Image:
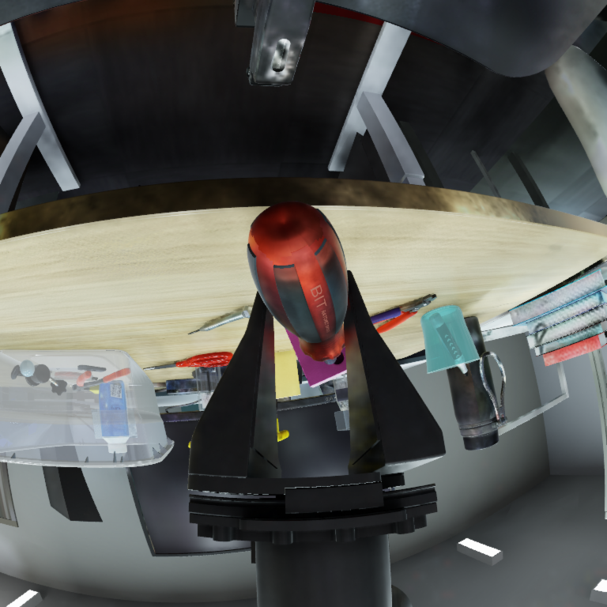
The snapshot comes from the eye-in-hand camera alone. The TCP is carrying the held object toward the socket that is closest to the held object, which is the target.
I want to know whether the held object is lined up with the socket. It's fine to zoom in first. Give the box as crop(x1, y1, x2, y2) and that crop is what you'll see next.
crop(280, 300, 380, 400)
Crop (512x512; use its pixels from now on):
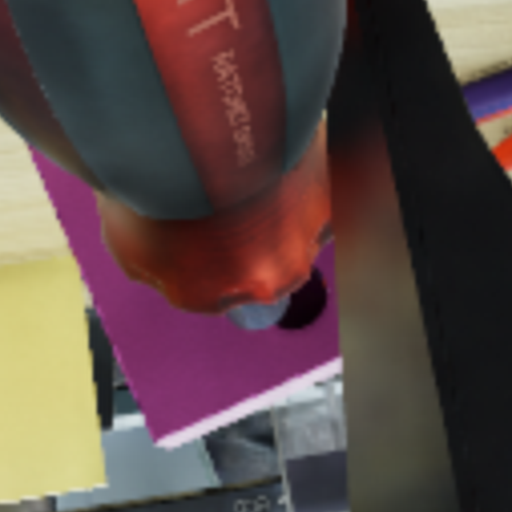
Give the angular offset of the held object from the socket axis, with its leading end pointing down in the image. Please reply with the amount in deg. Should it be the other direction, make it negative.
5
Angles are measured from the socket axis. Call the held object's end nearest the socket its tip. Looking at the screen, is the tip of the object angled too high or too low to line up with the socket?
Too low
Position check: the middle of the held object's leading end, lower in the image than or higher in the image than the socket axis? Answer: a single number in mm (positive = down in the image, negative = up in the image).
2.1
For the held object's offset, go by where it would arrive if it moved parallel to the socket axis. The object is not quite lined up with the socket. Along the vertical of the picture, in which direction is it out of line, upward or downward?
Downward
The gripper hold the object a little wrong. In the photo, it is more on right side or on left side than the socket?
Left side
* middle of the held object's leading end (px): (254, 295)
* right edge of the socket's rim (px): (327, 292)
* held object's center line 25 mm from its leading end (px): (240, 253)
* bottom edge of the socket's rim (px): (292, 330)
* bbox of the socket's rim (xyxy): [255, 258, 327, 329]
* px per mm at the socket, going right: 6.5
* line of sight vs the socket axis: 8°
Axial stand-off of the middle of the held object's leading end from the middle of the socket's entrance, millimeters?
Hard to tell when looking along the axis: roughly 0 to 23 mm. A side view would help.
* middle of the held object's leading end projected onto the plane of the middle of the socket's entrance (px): (261, 308)
